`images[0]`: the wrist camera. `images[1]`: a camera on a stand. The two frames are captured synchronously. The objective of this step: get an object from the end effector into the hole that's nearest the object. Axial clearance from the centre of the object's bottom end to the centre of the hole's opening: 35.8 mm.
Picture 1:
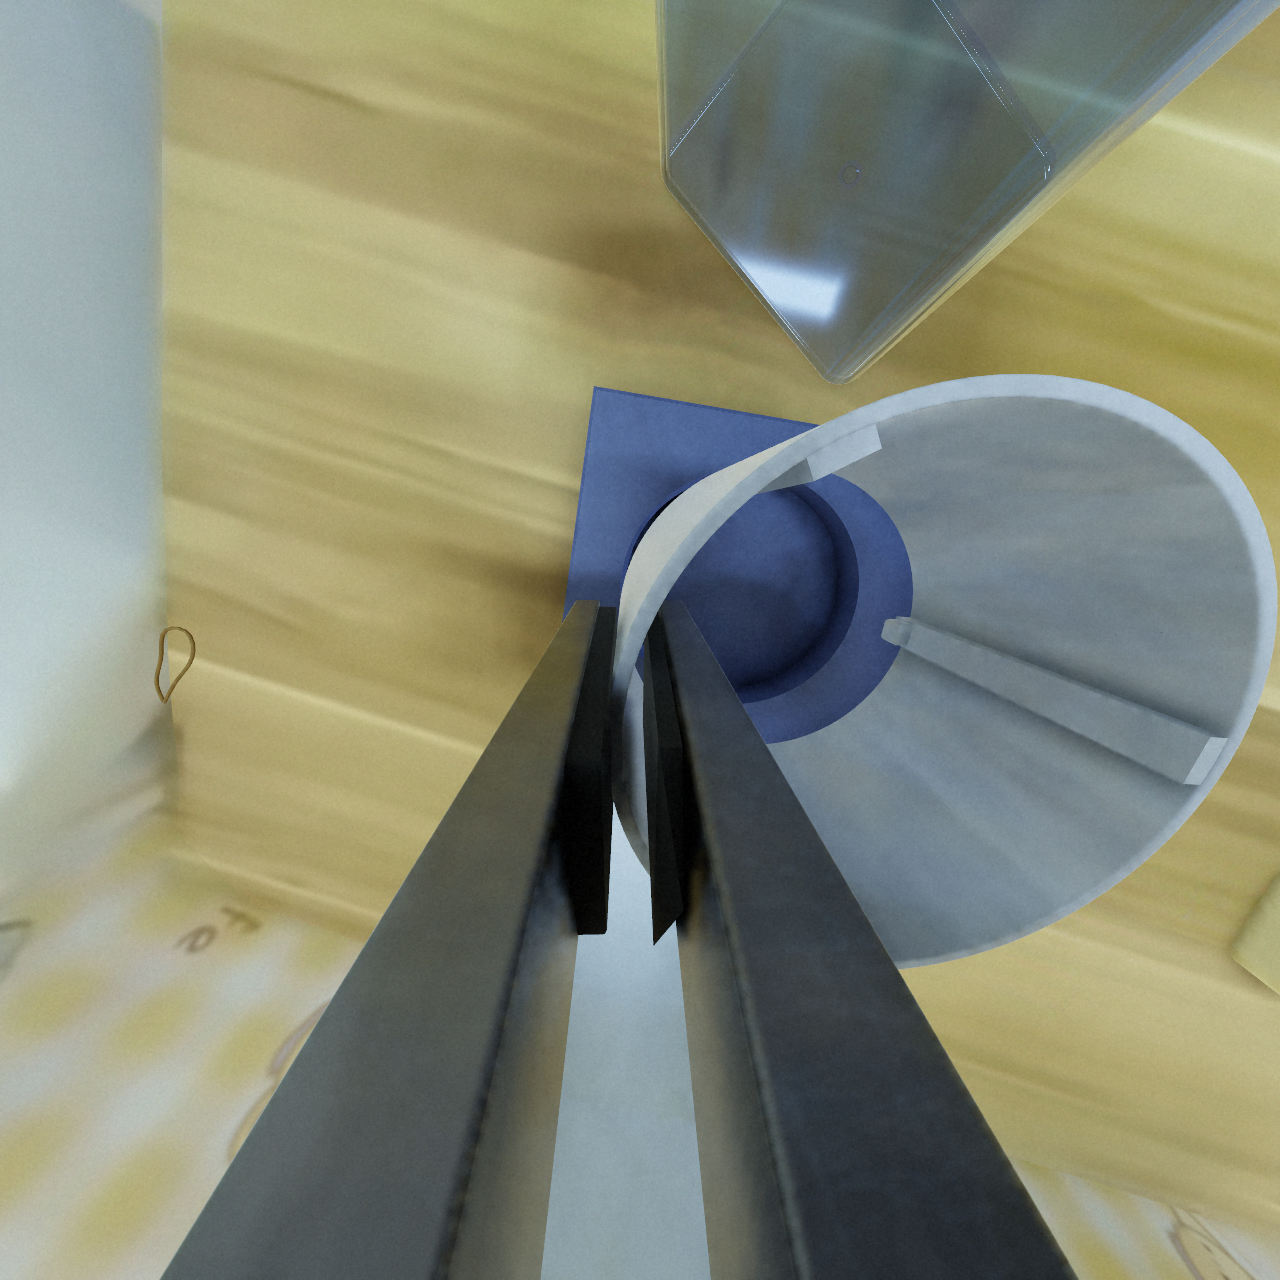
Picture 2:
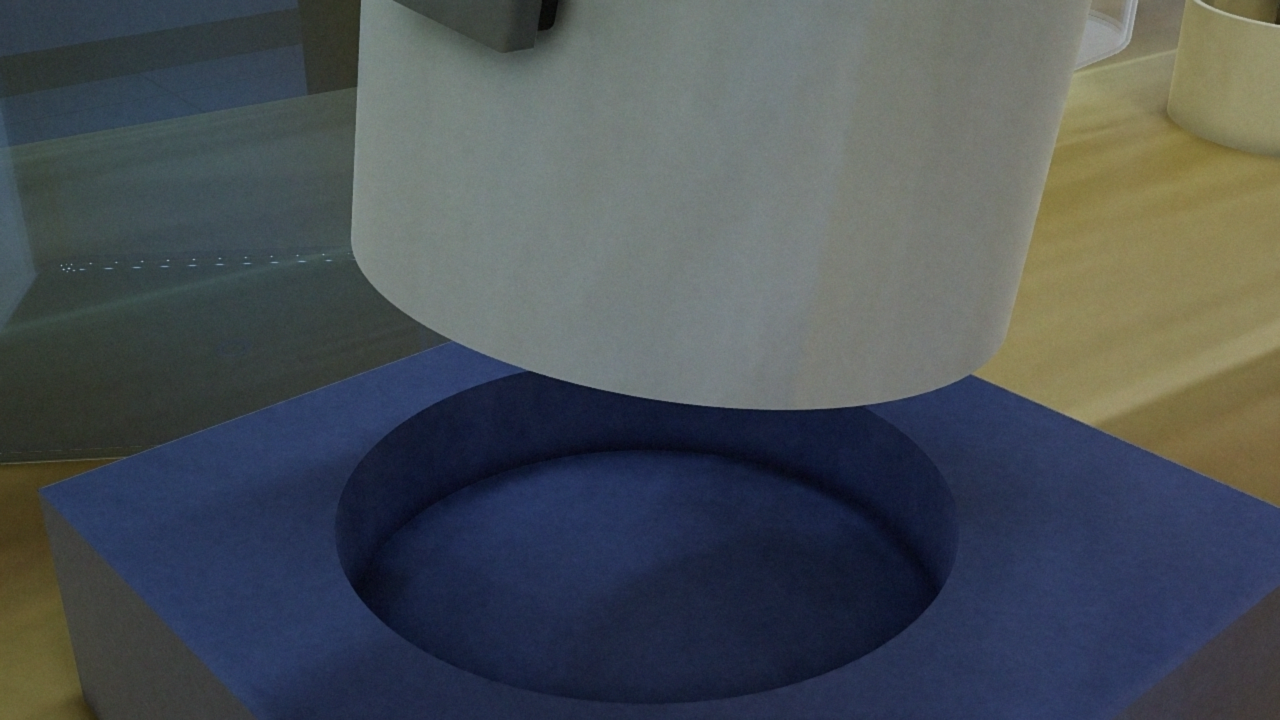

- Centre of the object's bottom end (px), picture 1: (769, 620)
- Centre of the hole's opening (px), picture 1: (736, 594)
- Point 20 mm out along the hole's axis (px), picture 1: (746, 602)
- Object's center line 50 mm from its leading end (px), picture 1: (874, 702)
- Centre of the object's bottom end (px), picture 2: (682, 255)
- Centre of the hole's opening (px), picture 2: (646, 498)
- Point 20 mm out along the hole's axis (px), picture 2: (647, 370)
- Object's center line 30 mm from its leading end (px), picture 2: (716, 21)
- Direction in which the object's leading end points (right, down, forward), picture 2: [-0.12, 0.90, 0.43]
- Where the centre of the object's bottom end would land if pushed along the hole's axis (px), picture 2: (678, 494)
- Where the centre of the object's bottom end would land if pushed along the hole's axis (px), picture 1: (746, 601)
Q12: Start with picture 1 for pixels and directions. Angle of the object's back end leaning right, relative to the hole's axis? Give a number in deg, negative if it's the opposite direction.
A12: +6
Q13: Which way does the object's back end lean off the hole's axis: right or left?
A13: Right
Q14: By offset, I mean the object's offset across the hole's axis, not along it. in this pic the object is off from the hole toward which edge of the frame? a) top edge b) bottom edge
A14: b
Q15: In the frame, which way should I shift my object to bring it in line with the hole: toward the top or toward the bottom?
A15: top
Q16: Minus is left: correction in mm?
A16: -4 mm
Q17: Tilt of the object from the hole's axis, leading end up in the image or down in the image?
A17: Up
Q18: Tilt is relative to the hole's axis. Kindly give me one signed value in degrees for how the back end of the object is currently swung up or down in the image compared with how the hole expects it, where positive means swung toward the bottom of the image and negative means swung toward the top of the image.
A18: +4°
